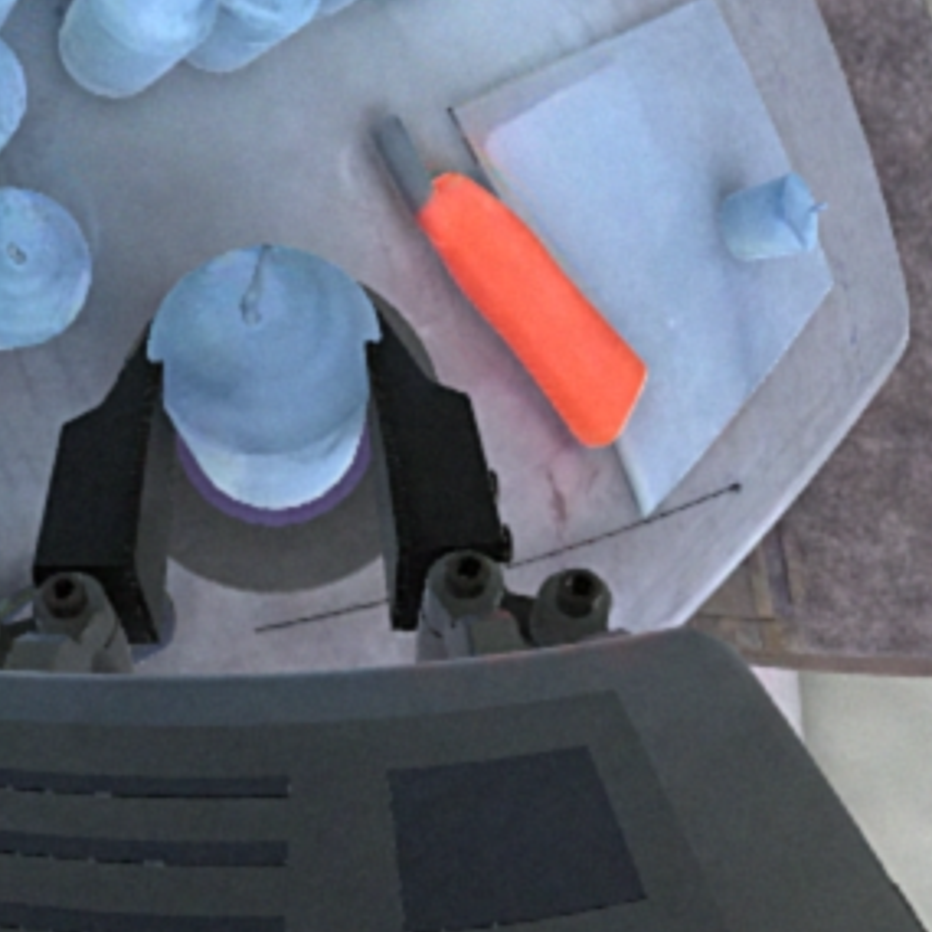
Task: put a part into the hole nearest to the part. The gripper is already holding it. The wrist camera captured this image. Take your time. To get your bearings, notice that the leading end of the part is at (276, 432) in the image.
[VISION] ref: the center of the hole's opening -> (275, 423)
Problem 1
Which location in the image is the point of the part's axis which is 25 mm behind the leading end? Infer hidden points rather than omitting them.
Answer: (269, 381)
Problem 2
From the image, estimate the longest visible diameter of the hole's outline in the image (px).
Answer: 171
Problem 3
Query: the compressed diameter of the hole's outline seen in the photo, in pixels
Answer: 166
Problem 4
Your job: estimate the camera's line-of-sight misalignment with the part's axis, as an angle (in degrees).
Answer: 21
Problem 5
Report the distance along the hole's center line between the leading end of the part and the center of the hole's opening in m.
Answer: Can't tell exactly when looking along the axis: probably 0.0000 to 0.0190 m. A look from the side would settle it.
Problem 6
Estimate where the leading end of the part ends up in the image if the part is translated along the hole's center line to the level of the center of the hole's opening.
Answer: (278, 435)
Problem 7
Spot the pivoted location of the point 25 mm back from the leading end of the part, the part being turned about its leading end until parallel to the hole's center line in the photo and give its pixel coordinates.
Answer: (269, 415)
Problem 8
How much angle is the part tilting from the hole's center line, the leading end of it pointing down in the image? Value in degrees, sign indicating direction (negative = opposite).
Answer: 14
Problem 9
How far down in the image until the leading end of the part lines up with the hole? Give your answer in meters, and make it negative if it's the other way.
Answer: -0.0026
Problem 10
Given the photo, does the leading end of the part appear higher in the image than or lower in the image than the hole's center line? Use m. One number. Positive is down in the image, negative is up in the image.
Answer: 0.0026
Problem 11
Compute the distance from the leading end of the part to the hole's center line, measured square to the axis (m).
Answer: 0.0026
